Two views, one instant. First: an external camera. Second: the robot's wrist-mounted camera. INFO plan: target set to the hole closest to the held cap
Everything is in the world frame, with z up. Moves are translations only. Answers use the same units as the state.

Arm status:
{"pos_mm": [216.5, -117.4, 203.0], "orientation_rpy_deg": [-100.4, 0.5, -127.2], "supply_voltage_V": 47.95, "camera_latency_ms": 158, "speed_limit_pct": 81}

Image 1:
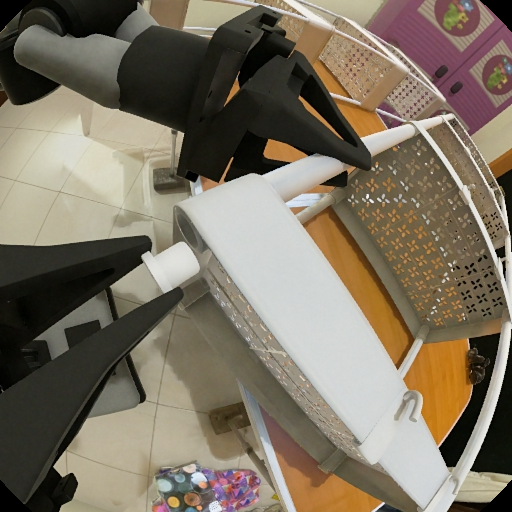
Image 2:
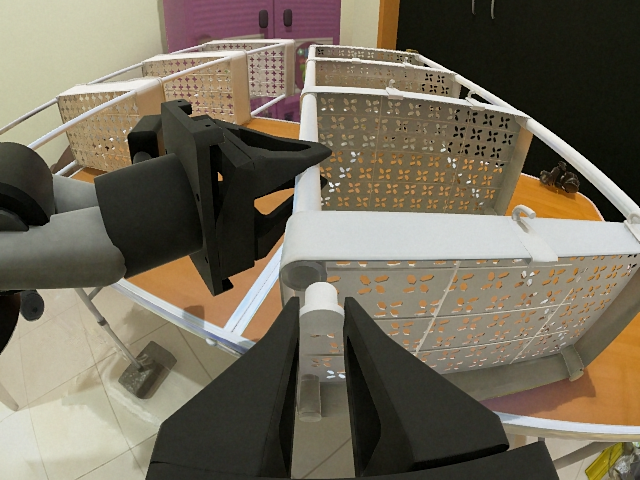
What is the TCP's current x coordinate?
216.5 mm
